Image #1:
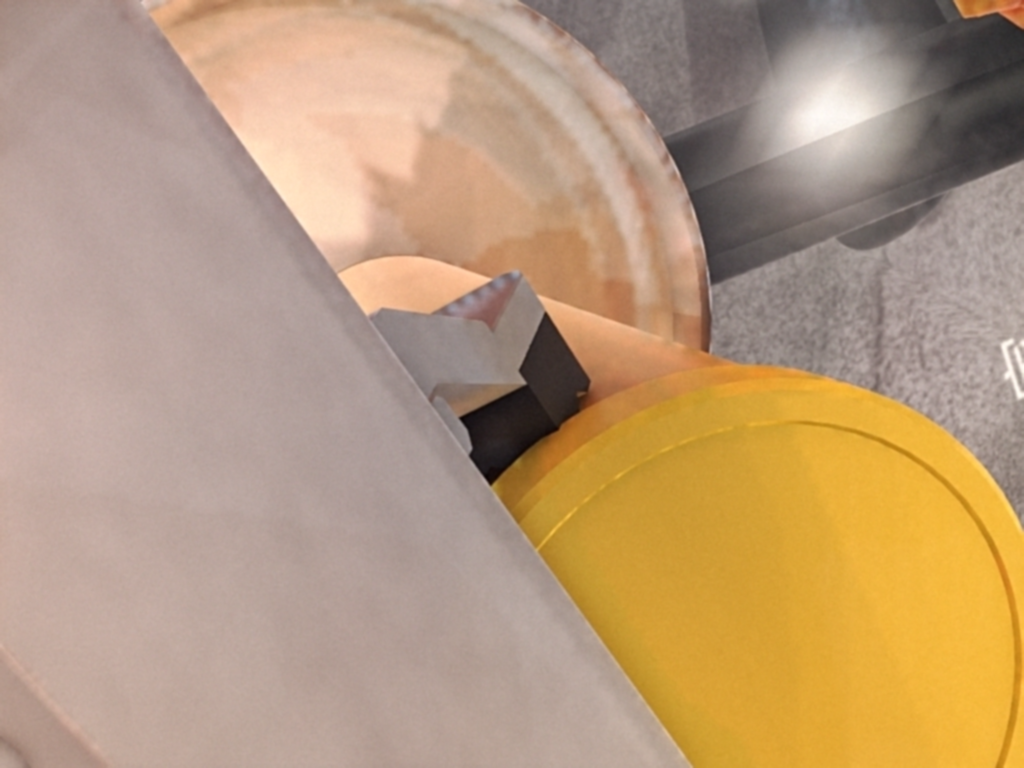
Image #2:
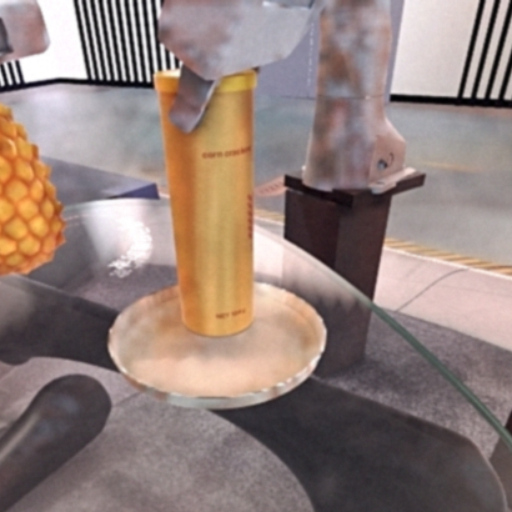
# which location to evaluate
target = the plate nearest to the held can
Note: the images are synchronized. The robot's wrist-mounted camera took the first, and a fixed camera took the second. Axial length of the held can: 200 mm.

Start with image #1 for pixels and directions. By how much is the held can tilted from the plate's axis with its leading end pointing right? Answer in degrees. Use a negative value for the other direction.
0

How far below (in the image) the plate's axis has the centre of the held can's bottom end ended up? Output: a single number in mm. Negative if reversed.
9.6

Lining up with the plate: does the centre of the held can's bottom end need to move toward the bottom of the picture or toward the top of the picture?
Up

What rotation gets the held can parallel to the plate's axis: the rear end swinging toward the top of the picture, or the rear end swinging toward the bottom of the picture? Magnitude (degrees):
0°
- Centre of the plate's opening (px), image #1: [360, 348]
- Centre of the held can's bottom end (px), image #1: [401, 383]
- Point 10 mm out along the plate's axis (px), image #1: [366, 354]
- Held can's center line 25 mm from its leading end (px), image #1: [419, 400]
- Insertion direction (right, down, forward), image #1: [-0.27, -0.17, 0.95]
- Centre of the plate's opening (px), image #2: [217, 327]
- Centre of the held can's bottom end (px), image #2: [218, 318]
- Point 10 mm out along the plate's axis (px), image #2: [216, 318]
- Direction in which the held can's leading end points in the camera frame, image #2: [0.02, 0.81, 0.59]
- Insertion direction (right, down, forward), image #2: [0.01, 0.80, 0.60]
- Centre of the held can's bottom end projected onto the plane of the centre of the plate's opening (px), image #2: [218, 319]
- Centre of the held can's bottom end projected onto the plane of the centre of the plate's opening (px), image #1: [400, 382]
